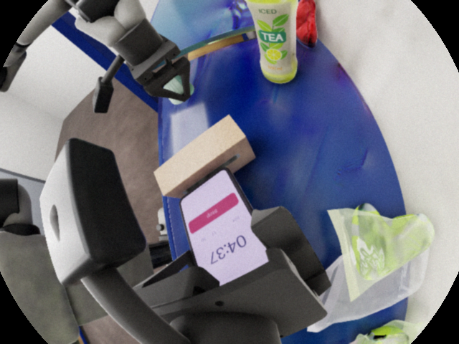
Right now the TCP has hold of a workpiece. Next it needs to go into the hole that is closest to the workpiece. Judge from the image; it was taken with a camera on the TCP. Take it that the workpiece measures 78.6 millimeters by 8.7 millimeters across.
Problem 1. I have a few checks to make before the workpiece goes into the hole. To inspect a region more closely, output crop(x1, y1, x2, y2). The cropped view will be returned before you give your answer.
crop(100, 130, 310, 340)
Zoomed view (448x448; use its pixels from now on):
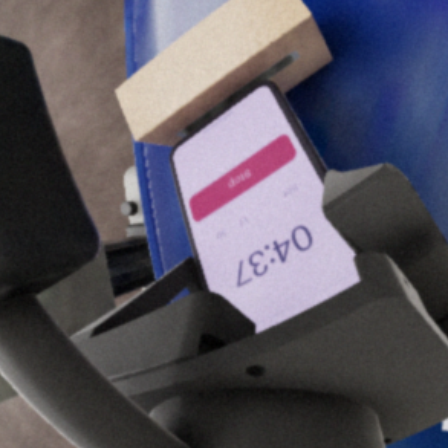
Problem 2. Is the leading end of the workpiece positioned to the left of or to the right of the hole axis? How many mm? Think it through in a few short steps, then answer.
Leading end at [218, 116], hole at [236, 96]
Gap along the axis ≈ 6.9 mm
Pushed straight in, it lands at [213, 106]
Its miss has a component of 24.7 px to the left
Scale that way ≈ 1.67 px/mm
Offset = 24.7 / 1.67 = 14.8 mm
Final answer: 14.8 mm left
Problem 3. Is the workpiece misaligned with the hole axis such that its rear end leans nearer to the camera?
yes
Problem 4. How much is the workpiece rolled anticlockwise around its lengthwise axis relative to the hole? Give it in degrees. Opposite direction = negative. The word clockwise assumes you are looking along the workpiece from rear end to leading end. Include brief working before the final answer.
Across its leading end, its midline runs from [175, 148] to [266, 81]
Matched to the hole, that would run from [175, 148] to [266, 81]
So it's rolled about 0°
Final answer: 0
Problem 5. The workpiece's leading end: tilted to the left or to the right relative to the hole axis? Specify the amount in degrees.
5° right
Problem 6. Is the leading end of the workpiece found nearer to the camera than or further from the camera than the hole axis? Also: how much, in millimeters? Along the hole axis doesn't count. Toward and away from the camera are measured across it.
Unclear from this view: probably between 12.0 mm nearer and 1.0 mm nearer. I'd look again from closer, or from another side.
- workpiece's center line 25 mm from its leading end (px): [230, 147]
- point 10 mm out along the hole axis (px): [244, 110]
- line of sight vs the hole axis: 68°
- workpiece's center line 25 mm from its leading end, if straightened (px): [239, 152]
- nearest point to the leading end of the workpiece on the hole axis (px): [241, 105]
